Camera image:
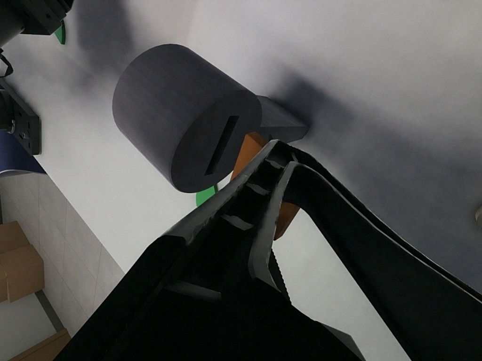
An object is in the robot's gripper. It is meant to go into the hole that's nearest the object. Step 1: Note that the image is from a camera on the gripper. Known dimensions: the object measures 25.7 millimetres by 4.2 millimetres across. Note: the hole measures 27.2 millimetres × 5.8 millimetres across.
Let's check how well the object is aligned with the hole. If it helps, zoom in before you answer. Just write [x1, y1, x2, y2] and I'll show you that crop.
[150, 90, 330, 270]
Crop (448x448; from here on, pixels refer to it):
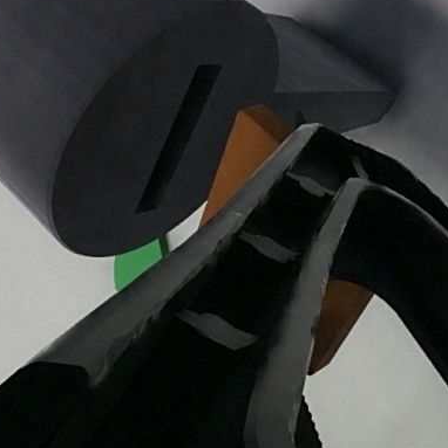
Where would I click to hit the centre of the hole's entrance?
[176, 143]
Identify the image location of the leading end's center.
[222, 181]
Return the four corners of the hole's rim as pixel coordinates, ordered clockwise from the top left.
[198, 64], [223, 64], [158, 208], [133, 214]
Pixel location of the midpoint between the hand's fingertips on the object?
[283, 253]
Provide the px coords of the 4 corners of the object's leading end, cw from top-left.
[237, 107], [261, 101], [210, 241], [188, 250]
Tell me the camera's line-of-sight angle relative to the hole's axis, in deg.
60 degrees
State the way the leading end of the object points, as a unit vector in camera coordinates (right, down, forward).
[-0.64, -0.64, 0.43]
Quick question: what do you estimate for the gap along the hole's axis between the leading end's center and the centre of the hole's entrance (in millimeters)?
13 mm
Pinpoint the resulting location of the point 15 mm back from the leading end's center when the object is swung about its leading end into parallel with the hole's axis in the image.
[303, 250]
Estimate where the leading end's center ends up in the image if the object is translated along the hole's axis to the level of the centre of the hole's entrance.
[159, 127]
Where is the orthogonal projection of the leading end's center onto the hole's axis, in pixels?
[236, 194]
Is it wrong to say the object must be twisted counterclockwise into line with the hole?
Yes
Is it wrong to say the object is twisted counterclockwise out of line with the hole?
No
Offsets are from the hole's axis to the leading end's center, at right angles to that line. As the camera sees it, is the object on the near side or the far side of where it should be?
the near side
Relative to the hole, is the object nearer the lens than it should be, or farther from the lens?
Nearer
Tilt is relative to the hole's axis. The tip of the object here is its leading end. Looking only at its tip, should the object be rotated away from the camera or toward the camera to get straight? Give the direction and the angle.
Toward the camera, 4°
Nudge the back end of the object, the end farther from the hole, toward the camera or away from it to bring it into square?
Away from it
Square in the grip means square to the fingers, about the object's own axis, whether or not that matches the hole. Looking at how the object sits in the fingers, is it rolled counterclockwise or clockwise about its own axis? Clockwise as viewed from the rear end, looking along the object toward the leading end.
Counterclockwise
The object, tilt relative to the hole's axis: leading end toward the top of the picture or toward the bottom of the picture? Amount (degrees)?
Up, 3 degrees
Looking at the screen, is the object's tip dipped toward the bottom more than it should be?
No
